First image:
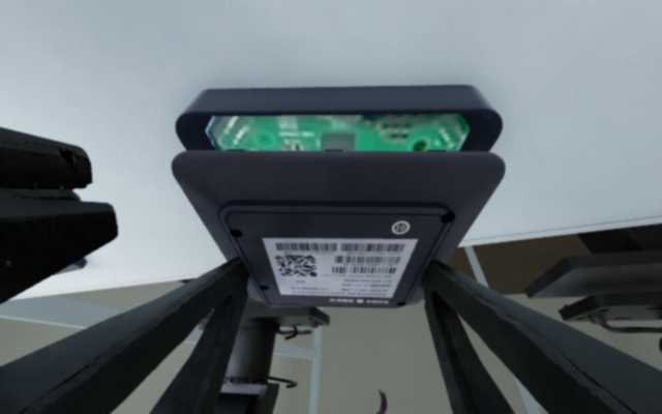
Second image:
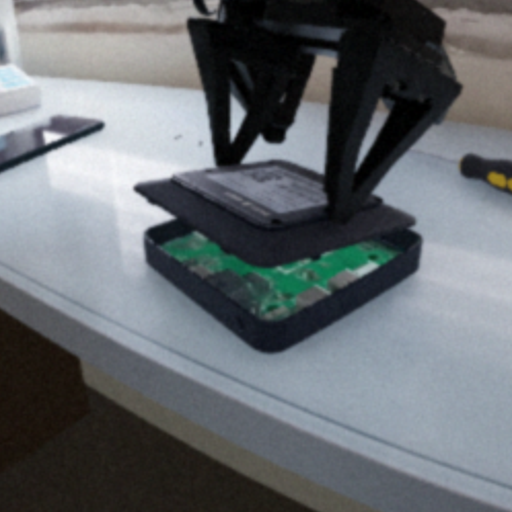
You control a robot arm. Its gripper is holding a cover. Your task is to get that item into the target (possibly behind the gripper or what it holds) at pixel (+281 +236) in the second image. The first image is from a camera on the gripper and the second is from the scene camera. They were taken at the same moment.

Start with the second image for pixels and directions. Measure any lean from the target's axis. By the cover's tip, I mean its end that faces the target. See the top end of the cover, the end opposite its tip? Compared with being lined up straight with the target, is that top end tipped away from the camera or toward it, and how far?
Away from the camera, 6 degrees.

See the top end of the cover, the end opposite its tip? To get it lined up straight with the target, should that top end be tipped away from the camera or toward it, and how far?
Toward the camera, 6 degrees.

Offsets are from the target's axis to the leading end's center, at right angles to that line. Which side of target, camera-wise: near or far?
Near.

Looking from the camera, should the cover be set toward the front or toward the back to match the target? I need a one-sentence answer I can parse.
It should be set toward the back.

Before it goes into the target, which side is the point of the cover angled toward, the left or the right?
It's angled toward the left.

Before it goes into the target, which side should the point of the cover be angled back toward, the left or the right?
It should be angled back toward the right.

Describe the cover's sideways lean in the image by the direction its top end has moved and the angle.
Right, 7°

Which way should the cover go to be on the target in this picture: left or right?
right
